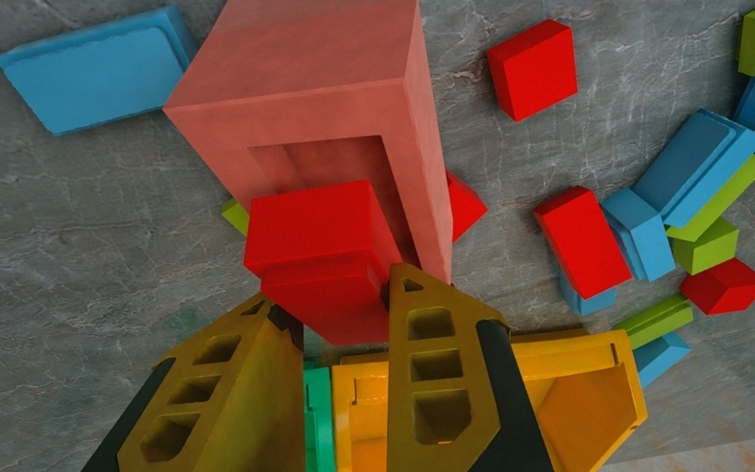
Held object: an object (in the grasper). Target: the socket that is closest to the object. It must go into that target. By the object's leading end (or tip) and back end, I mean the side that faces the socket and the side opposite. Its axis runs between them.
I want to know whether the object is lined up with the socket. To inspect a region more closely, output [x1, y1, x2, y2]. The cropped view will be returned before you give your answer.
[200, 70, 530, 400]
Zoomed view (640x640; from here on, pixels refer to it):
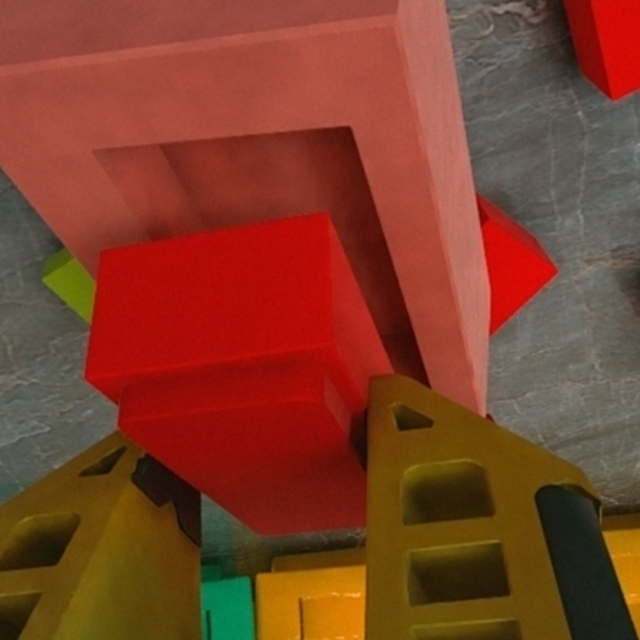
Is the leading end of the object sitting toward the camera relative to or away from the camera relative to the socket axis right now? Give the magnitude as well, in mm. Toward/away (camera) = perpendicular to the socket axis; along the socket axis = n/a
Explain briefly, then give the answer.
Leading end at [281, 340], socket at [291, 293]
Gap along the axis ≈ 6.9 mm
Pushed straight in, it lands at [288, 305]
Its miss has a component of 12.4 px away from the camera
Scale that way ≈ 3.32 px/mm
Offset = 12.4 / 3.32 = 3.7 mm
Answer: away, 3.7 mm
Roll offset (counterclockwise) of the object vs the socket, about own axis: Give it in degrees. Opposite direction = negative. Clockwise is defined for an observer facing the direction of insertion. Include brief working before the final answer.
Across its leading end, its midline runs from [192, 353] to [375, 326]
Matched to the socket, that would run from [192, 353] to [375, 325]
So it's rolled about 1° clockwise
Answer: -1
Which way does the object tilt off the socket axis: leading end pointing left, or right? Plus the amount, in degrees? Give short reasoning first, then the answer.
Leading end at [281, 340]
20 mm back along its center line: [281, 456]
If it were straight, that would be at [258, 451]
The difference has a component of 23.8 px right
At about 6.6 px/mm, that's 23.8 / 6.6 = 3.6 mm
Its back end leans asin(3.6 / 20) = 10° that way, so its leading end points left
Answer: left, 10°
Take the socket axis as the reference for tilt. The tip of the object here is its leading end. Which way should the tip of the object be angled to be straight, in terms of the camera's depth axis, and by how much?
Away from the camera, 2°
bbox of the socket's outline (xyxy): [89, 125, 434, 395]
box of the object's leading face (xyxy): [99, 210, 406, 421]
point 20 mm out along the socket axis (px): [269, 400]
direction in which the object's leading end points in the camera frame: [-0.04, -0.87, 0.49]
